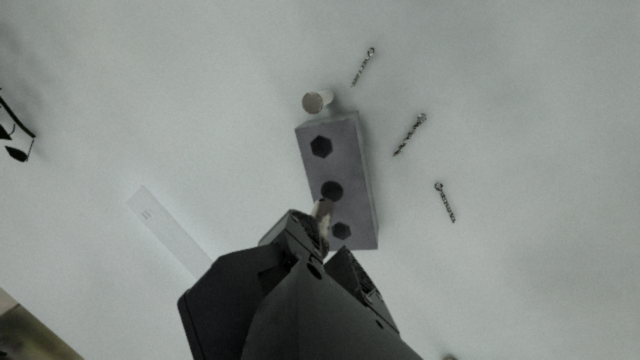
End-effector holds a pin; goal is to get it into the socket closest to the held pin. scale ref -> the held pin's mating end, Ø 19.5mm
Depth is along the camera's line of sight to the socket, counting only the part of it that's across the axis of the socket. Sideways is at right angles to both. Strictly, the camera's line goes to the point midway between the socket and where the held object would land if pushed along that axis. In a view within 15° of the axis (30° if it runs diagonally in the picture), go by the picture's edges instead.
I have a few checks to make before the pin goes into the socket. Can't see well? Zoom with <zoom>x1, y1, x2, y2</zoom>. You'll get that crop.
<zoom>280, 140, 380, 240</zoom>
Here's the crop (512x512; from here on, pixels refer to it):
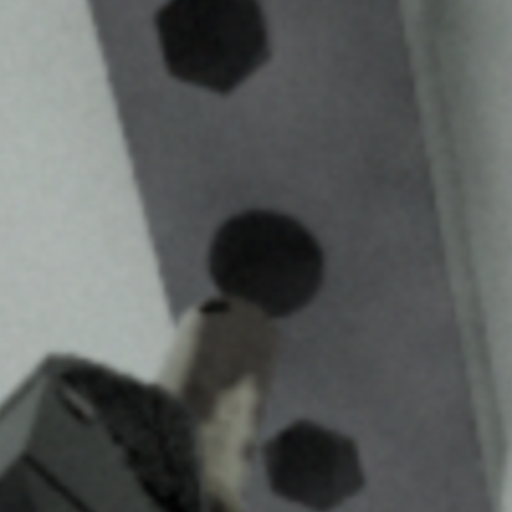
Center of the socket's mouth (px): [265, 264]
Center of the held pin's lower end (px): [228, 344]
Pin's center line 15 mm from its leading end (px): [214, 383]
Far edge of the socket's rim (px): [244, 311]
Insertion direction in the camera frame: [0.23, -0.38, 0.89]
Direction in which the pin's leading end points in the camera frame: [0.18, -0.34, 0.92]
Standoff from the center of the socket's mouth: 31.3 mm
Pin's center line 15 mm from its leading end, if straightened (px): [210, 386]
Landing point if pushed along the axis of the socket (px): [261, 270]
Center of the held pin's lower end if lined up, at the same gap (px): [232, 338]
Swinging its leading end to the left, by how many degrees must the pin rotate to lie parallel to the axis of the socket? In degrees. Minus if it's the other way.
-2
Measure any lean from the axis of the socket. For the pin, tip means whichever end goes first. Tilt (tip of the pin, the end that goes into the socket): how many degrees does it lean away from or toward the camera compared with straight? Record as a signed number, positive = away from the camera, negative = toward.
4°
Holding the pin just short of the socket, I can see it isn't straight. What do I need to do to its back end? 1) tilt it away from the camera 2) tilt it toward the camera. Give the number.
1
